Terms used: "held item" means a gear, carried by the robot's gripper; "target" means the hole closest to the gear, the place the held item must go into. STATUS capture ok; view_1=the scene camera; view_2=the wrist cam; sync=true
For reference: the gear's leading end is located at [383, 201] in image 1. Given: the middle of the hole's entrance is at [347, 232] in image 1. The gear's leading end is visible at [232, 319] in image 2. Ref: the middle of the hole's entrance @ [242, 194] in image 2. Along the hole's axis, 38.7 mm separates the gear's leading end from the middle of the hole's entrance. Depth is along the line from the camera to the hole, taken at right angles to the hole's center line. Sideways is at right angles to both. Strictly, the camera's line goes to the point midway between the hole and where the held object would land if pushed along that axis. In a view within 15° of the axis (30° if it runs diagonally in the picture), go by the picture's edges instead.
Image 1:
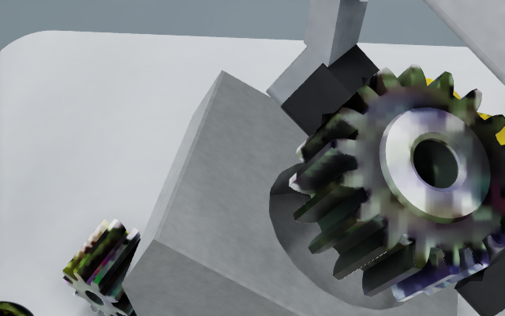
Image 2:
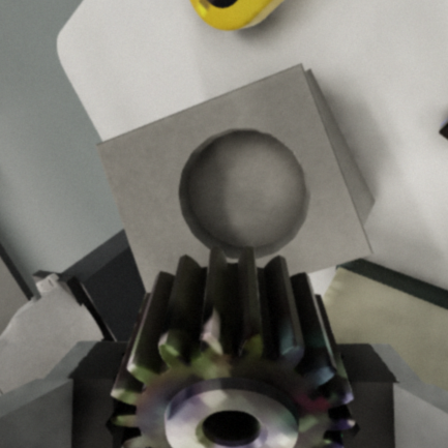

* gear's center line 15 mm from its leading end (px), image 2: [232, 373]
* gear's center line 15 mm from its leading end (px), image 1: [413, 180]
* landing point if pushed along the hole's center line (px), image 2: [244, 267]
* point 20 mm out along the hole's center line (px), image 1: [384, 191]
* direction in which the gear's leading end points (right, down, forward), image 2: [0.02, -0.35, 0.94]
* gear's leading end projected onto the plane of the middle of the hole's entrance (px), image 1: [305, 286]
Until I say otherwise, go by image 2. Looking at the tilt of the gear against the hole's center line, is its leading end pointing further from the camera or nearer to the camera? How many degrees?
nearer, 17.2 deg
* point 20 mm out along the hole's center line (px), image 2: [236, 202]
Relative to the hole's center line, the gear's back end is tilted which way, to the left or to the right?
right
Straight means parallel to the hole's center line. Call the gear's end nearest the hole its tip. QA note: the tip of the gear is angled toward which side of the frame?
Left
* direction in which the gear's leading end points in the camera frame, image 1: [-0.34, 0.36, 0.87]
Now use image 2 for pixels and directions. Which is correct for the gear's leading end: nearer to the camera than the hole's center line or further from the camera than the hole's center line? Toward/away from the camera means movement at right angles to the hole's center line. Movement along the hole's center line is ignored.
further
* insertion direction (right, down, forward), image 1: [-0.46, 0.62, 0.63]
